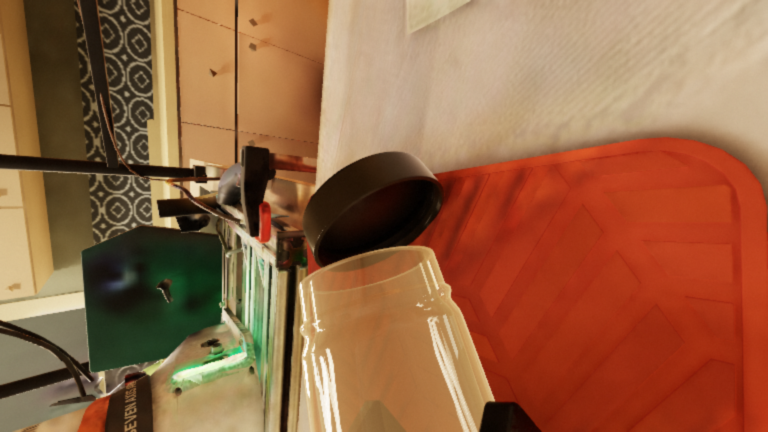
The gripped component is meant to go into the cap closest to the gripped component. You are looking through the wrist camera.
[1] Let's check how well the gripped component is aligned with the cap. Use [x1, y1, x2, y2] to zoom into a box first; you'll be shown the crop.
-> [170, 0, 580, 410]
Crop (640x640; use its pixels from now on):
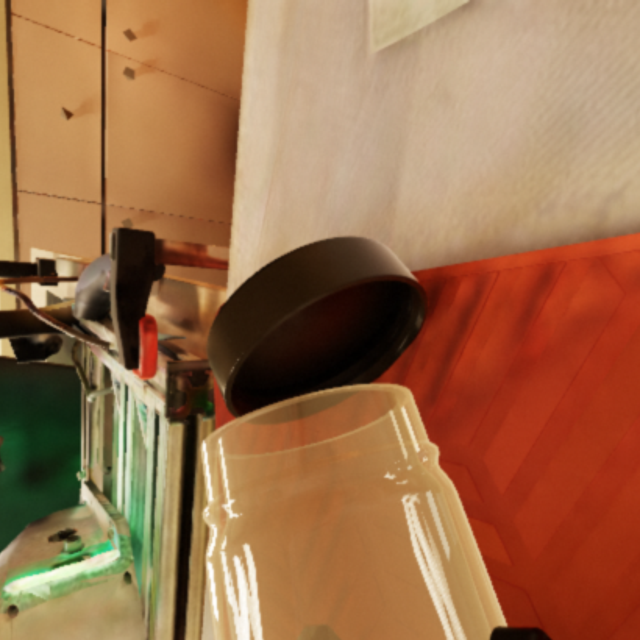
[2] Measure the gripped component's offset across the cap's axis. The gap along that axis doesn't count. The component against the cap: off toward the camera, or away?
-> away
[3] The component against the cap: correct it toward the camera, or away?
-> toward the camera
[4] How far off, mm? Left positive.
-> 11 mm
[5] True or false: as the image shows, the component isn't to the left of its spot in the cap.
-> False
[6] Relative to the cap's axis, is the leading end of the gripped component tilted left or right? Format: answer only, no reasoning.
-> right
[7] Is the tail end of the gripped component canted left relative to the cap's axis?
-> yes
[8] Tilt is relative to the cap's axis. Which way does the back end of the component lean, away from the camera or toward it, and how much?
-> Away from the camera, 5.3 degrees.
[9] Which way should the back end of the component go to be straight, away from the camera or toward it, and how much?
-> Toward the camera, 5.3 degrees.
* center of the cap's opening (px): (334, 360)
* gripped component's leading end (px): (310, 425)
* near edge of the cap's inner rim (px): (310, 303)
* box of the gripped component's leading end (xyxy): [201, 382, 411, 458]
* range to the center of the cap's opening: 8.9 cm
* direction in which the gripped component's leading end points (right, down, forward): [-0.26, -0.87, 0.41]
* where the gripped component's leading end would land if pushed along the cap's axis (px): (292, 390)
